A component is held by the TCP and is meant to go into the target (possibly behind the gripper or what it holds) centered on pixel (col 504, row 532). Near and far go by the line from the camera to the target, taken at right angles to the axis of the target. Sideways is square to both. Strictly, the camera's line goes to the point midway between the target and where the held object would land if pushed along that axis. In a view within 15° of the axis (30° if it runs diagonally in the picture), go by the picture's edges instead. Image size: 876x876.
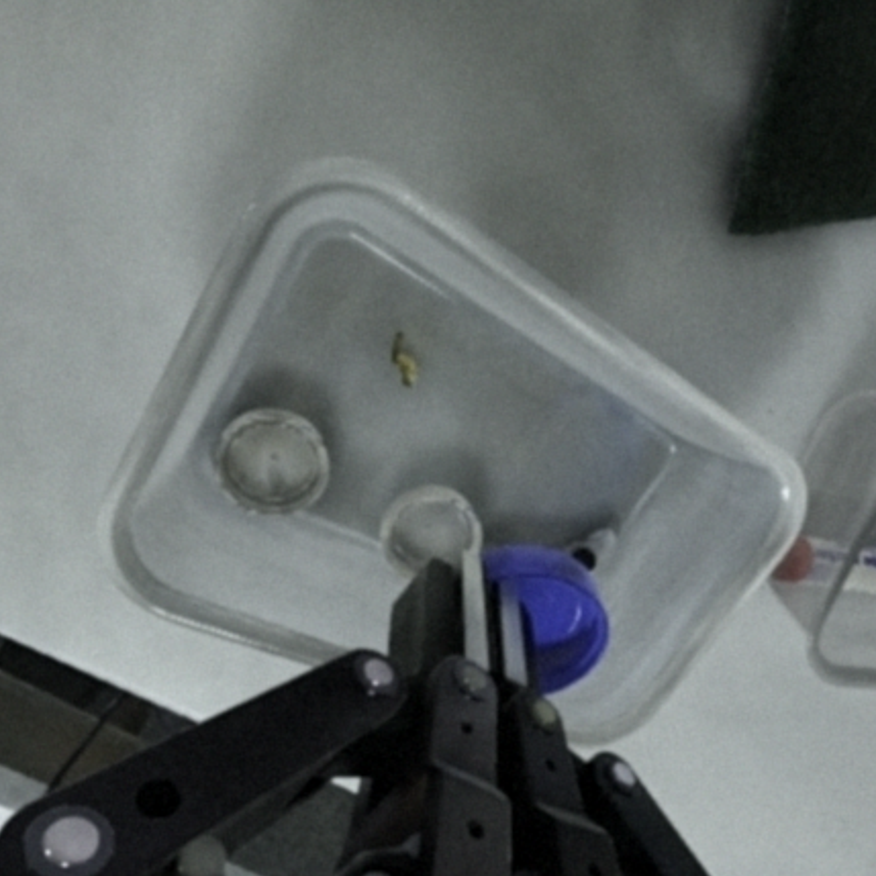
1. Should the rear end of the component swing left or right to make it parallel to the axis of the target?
right
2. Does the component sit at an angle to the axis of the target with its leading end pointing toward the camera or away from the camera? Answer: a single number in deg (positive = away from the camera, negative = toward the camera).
-1
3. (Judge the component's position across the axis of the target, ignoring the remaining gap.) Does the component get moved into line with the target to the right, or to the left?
right
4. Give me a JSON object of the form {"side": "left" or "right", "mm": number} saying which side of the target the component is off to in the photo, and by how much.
{"side": "left", "mm": 6.0}
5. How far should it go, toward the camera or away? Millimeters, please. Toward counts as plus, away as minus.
+9.9 mm
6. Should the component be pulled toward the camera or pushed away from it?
pulled
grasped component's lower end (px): (519, 608)
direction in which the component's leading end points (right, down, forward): [-0.07, -0.58, 0.81]
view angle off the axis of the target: 32°
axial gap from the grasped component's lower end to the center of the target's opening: 18.3 mm
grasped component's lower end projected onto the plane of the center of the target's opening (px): (500, 571)
